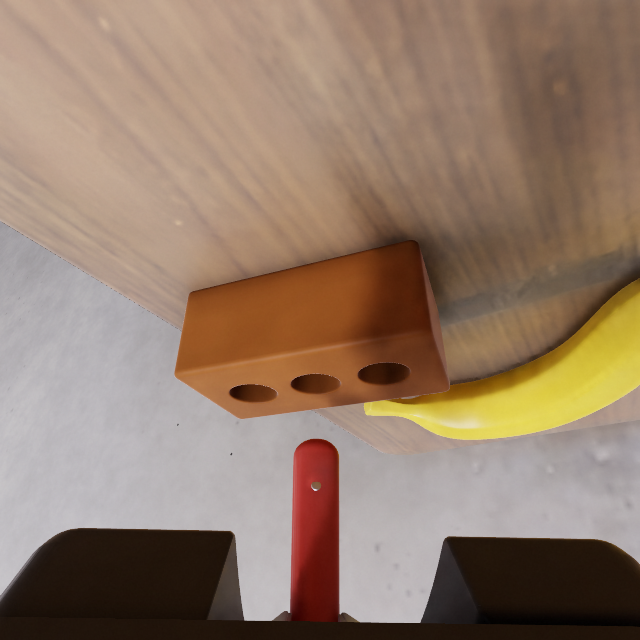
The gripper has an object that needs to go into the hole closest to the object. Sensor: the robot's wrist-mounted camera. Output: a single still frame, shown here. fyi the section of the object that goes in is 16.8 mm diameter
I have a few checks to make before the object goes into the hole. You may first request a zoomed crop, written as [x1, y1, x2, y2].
[170, 250, 460, 540]
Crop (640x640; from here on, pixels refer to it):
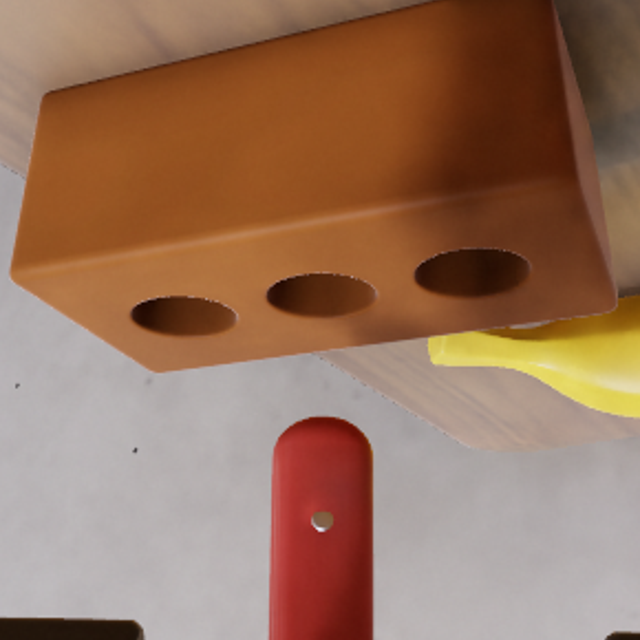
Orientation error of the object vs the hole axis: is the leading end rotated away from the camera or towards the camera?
away
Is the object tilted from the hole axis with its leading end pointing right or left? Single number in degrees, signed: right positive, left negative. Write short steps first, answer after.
Leading end at [323, 423]
30 mm back along its center line: [321, 612]
If it were straight, that would be at [325, 616]
The difference has a component of 3.9 px left
At about 6.55 px/mm, that's 3.9 / 6.55 = 0.6 mm
Its tail end leans asin(0.6 / 30) = 1° that way, so its leading end points right
Answer: 1
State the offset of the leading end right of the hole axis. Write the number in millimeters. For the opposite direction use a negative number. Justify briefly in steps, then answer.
Leading end at [323, 423], hole at [322, 297]
Gap along the axis ≈ 23.1 mm
Pushed straight in, it lands at [322, 297]
Its miss has a component of 0.0 px left
Scale that way ≈ 5.51 px/mm
Offset = 0.0 / 5.51 = 0.0 mm
Answer: 0.0
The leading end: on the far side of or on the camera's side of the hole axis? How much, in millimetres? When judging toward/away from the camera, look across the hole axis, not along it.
0.0 mm
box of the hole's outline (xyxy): [267, 273, 377, 318]
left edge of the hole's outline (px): [266, 297]
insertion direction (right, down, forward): [-0.01, -0.85, 0.52]
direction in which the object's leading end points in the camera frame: [0.01, -0.79, 0.61]
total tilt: 6°
